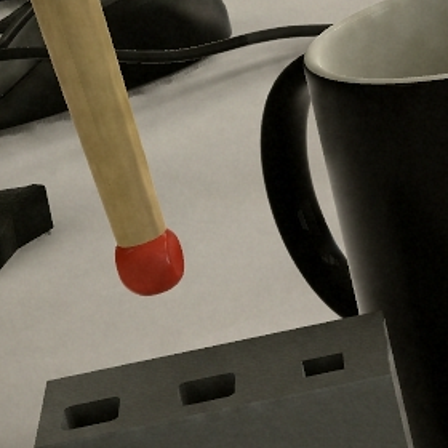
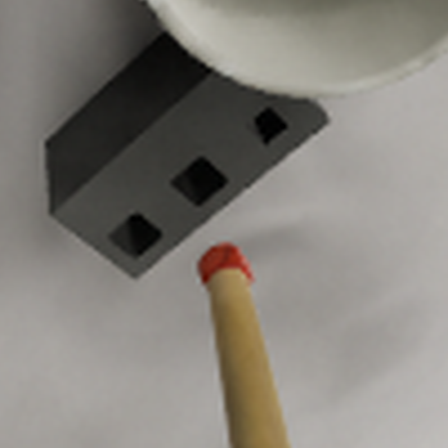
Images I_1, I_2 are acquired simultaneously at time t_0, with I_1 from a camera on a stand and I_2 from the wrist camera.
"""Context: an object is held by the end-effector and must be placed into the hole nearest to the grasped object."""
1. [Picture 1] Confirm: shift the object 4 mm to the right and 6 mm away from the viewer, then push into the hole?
Not yet. Swing the object's back end 3° to the right, pivoting on its leading end. Roll it 11° anticlockwise, as seen from its back end. Then make that move, and guide it straight in.
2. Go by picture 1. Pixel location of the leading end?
(158, 288)
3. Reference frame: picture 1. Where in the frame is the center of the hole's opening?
(206, 389)
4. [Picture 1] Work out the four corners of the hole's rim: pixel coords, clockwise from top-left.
(178, 383), (235, 371), (234, 395), (176, 407)
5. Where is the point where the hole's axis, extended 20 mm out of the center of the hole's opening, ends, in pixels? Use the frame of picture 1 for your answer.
(184, 305)
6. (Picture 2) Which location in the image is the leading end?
(222, 256)
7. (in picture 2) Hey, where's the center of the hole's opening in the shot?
(199, 182)
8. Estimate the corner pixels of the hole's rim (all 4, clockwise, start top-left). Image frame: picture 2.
(168, 182), (201, 154), (230, 181), (197, 208)
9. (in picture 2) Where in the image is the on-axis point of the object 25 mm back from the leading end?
(235, 317)
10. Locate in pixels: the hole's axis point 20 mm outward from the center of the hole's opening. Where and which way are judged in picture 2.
(211, 219)
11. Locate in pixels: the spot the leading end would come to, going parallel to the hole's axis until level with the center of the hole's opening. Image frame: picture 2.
(206, 203)
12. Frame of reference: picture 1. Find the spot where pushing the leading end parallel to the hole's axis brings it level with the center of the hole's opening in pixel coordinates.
(189, 405)
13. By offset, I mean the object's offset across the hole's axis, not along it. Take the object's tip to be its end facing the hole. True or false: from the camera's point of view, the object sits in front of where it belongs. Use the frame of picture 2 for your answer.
False
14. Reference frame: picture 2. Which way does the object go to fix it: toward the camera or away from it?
Toward the camera, 8 mm.
